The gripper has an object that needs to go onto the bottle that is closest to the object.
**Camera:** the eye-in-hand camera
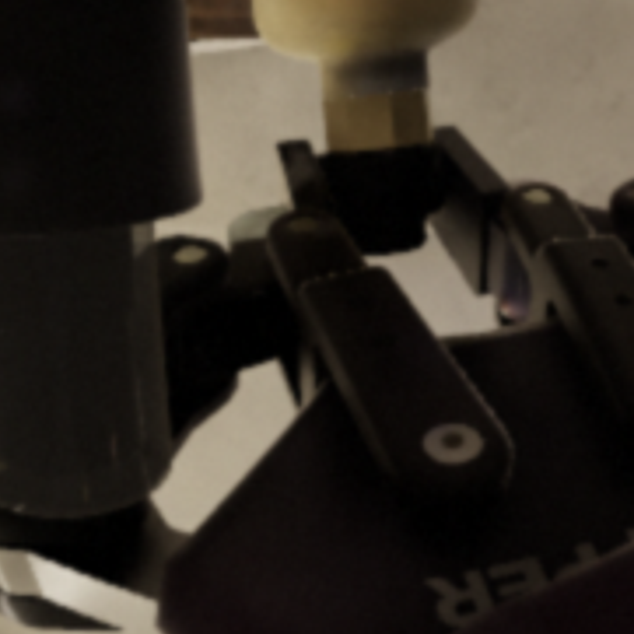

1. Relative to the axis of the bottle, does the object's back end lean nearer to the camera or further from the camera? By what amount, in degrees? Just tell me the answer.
0.7° nearer
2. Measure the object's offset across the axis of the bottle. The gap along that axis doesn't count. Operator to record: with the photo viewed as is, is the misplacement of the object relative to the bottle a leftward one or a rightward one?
Leftward
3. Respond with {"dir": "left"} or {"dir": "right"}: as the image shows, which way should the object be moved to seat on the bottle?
{"dir": "right"}
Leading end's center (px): [373, 149]
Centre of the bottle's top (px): [381, 145]
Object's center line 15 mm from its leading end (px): [379, 221]
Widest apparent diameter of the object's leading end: 133 px
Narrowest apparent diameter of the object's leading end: 7 px
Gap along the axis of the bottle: 0.001 m
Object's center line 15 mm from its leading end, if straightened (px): [379, 221]
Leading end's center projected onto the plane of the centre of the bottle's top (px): [373, 145]
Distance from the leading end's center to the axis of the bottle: 0.003 m
